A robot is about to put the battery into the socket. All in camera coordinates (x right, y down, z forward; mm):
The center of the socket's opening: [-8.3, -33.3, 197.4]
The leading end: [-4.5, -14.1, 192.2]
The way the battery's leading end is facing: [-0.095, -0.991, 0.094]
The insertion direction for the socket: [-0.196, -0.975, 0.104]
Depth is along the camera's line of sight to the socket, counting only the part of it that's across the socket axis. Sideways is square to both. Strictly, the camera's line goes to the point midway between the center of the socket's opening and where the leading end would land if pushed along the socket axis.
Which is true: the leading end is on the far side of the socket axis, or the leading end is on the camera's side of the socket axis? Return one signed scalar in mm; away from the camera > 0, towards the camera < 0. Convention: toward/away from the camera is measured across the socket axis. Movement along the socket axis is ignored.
-3.2

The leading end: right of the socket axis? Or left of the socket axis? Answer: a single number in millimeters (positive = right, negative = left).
-0.1

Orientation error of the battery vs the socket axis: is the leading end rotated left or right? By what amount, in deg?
Right, 6 degrees

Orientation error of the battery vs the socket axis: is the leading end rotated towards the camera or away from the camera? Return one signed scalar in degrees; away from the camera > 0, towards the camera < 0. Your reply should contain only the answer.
-1
